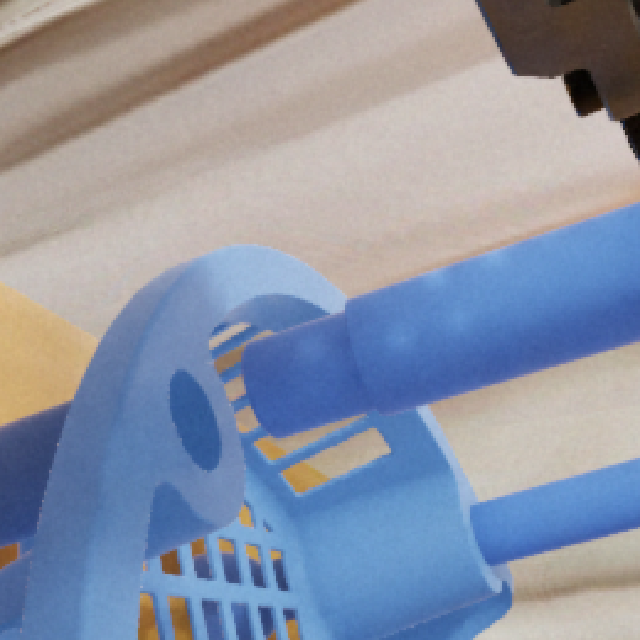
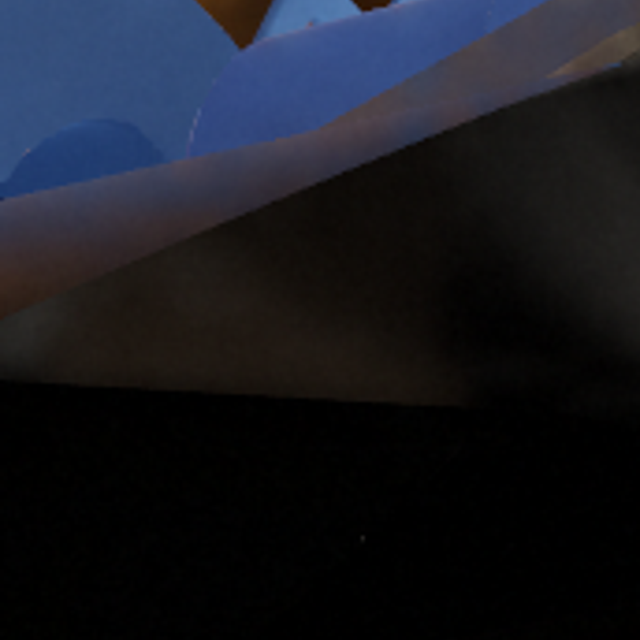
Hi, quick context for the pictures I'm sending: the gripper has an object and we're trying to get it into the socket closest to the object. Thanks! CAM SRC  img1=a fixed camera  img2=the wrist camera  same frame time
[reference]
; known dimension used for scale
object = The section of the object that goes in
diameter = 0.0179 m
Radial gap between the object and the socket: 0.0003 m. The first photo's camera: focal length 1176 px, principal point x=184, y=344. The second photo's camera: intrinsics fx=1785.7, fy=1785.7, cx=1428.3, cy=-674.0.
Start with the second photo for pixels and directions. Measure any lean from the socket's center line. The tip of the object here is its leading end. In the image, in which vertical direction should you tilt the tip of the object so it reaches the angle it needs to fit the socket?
Up

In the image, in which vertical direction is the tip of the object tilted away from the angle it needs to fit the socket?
Down

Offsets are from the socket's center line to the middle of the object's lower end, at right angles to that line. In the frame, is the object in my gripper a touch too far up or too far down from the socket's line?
up

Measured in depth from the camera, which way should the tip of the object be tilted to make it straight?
Away from the camera
